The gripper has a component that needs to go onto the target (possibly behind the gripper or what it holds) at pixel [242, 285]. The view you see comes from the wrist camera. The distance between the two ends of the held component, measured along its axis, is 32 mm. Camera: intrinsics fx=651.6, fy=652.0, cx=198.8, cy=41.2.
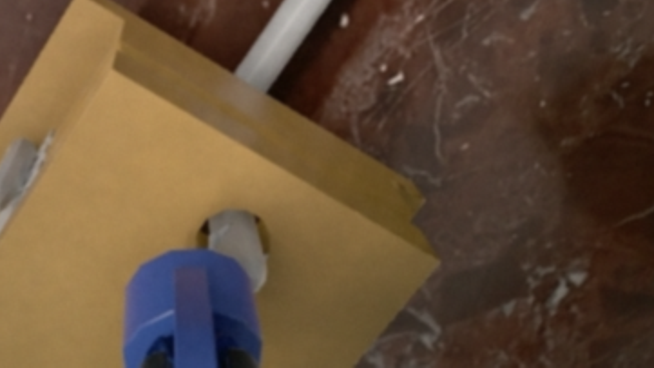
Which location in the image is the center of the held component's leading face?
[189, 292]
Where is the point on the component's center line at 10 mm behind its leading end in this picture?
[192, 345]
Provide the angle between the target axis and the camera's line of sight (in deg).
37°
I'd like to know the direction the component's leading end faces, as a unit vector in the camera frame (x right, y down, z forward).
[-0.06, -0.47, 0.88]
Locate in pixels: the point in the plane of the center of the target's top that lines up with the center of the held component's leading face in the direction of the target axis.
[188, 284]
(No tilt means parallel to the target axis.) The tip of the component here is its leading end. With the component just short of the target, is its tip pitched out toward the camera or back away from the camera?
Out toward the camera
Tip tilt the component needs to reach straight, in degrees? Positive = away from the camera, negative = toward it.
+12°
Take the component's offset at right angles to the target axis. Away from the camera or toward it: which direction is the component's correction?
Away from the camera.
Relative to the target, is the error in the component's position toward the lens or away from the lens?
Toward the lens
